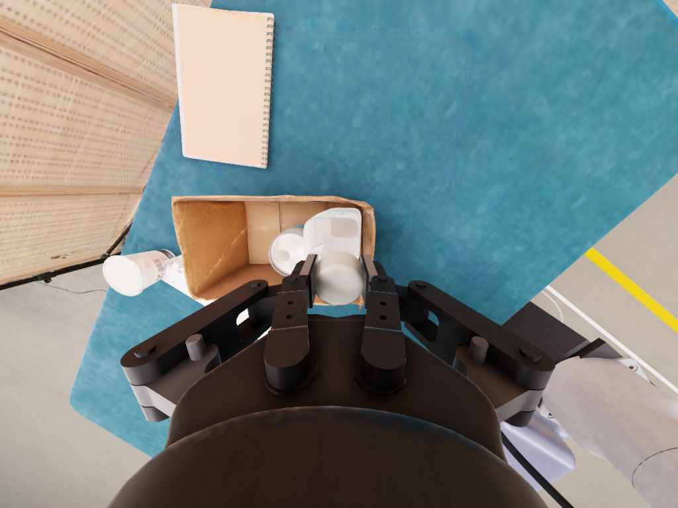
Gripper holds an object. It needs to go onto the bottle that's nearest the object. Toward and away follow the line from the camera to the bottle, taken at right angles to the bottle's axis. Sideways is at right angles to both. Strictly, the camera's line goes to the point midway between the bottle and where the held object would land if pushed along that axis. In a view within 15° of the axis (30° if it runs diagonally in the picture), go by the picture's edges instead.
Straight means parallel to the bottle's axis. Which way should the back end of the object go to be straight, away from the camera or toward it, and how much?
Toward the camera, 6 degrees.
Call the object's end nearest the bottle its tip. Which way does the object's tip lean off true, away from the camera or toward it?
Toward
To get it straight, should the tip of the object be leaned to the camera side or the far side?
Lean it 6° to the far side.
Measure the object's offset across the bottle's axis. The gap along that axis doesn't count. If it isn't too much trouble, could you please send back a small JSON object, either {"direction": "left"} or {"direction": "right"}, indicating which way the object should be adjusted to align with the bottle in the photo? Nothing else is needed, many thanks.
{"direction": "left"}
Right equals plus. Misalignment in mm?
13.5 mm
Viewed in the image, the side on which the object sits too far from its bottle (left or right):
Right
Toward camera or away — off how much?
7.0 mm toward the camera.
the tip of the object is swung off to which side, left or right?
left
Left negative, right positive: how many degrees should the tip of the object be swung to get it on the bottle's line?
9°
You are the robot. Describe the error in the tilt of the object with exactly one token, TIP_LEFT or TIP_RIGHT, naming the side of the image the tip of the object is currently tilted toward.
TIP_LEFT
